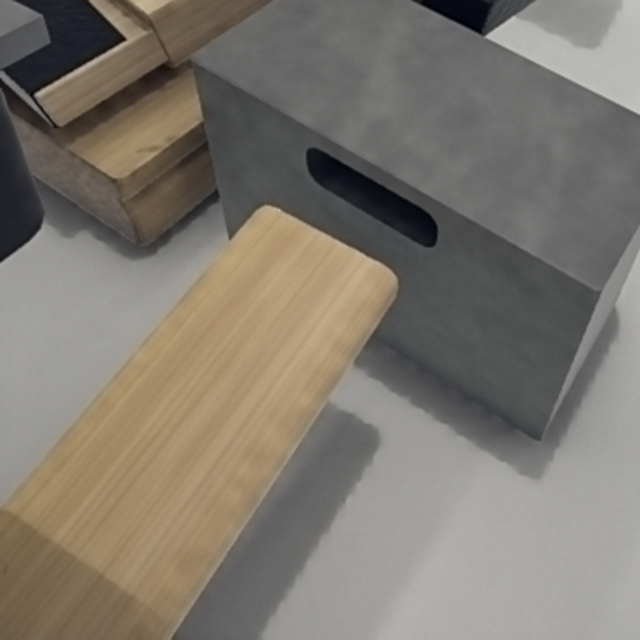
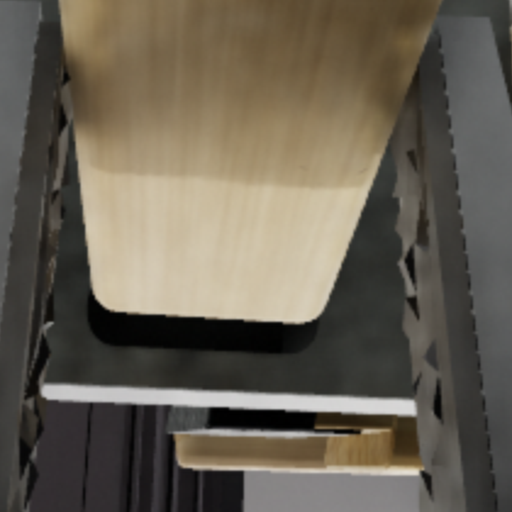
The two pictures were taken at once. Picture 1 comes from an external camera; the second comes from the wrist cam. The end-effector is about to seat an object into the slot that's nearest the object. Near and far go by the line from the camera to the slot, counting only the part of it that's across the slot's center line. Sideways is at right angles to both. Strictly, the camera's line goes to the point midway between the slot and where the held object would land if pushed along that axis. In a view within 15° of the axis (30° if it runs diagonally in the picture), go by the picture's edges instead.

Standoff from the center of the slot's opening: 11.0 mm
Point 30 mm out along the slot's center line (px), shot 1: (248, 323)
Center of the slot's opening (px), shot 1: (370, 197)
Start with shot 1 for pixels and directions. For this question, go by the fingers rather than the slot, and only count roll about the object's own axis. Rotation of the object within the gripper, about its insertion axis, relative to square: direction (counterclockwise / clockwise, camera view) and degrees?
clockwise, 2°
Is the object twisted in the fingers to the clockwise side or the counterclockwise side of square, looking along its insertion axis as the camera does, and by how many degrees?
the clockwise side, 2 degrees
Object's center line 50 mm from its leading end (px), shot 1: (107, 541)
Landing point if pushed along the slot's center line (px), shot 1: (371, 203)
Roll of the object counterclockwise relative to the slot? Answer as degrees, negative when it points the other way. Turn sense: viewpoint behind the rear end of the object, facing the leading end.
-1
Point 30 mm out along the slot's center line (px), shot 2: (228, 273)
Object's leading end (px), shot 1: (332, 245)
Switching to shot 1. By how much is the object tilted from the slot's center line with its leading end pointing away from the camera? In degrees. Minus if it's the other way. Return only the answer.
-6
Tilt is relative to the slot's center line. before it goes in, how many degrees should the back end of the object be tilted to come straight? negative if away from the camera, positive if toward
+6°
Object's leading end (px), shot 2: (210, 277)
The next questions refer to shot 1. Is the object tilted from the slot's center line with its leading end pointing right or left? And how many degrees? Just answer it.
Left, 7°
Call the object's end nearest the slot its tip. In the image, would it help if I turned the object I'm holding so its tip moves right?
Yes
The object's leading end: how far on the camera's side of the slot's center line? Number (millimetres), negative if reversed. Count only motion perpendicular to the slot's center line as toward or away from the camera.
-1.4
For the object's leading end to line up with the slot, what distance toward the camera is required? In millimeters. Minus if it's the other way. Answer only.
1.4
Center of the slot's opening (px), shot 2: (204, 301)
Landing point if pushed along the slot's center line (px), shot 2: (202, 287)
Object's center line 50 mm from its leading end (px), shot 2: (228, 135)
